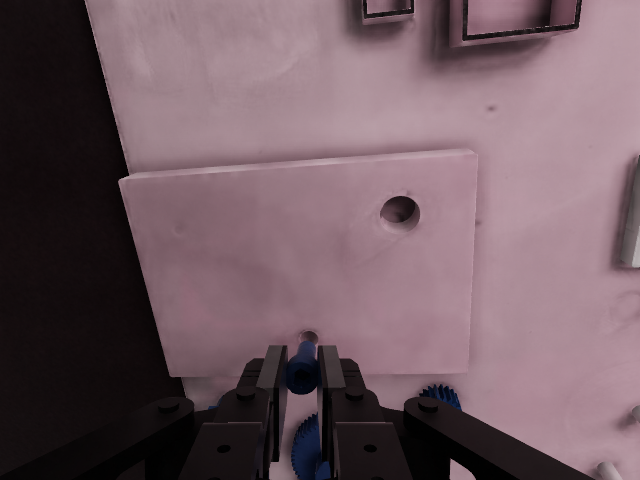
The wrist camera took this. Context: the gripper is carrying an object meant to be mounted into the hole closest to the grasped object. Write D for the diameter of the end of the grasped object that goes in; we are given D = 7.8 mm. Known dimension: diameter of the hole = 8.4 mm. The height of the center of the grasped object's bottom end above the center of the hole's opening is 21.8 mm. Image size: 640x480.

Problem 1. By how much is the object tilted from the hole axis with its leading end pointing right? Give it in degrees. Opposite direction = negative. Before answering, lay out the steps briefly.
Leading end at (307, 349)
20 mm back along its center line: (302, 370)
If it were straight, that would be at (300, 382)
The difference has a component of 0.0 px left
At about 2.71 px/mm, that's 0.0 / 2.71 = 0.0 mm
Its back end leans asin(0.0 / 20) = 0° that way
So: 0
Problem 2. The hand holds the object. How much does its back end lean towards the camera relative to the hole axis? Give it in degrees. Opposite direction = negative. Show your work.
Leading end at (307, 349)
20 mm back along its center line: (302, 370)
If it were straight, that would be at (300, 382)
The difference has a component of 10.7 px closer to the camera
At about 2.18 px/mm, that's 10.7 / 2.18 = 4.9 mm
Its back end leans asin(4.9 / 20) = 14° that way, so its leading end points farther from the camera
So: 14
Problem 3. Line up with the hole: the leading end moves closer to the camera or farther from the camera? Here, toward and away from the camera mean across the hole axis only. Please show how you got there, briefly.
Leading end at (307, 349), hole at (309, 339)
Gap along the axis ≈ 21.8 mm
Pushed straight in, it lands at (312, 320)
Its miss has a component of 18.4 px closer to the camera
Scale that way ≈ 1.8 px/mm
Offset = 18.4 / 1.8 = 10.2 mm
So: Farther
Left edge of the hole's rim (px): (300, 337)
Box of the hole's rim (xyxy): [300, 331, 317, 346]
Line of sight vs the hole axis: 35°
